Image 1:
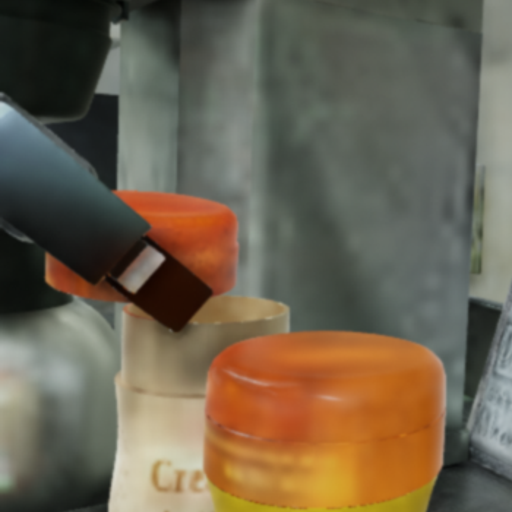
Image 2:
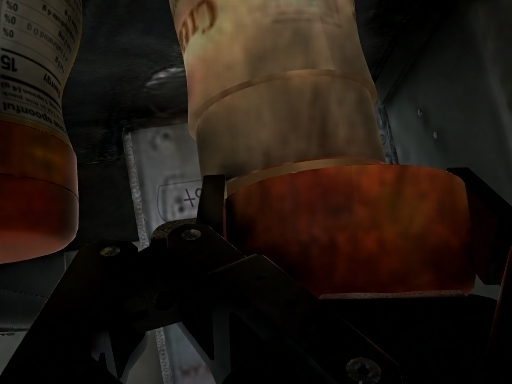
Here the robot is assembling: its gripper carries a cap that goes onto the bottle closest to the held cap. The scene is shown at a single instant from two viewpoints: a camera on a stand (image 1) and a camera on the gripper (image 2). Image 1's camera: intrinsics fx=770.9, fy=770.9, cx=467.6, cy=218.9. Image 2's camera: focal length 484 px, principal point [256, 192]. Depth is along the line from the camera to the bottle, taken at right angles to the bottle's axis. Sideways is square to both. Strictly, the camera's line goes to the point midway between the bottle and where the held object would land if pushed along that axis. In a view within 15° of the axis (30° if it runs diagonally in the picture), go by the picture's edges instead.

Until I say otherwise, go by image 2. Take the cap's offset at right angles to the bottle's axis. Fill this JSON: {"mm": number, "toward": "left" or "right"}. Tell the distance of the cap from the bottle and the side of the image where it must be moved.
{"mm": 14, "toward": "left"}
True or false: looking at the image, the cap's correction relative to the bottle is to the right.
False
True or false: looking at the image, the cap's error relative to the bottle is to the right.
True
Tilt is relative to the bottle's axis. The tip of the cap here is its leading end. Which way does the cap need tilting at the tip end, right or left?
Left
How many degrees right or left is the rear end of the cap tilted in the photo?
7° left.
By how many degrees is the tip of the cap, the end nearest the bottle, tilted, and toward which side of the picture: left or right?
7° to the right
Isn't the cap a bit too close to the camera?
Yes
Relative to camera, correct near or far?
Far
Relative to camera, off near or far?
Near
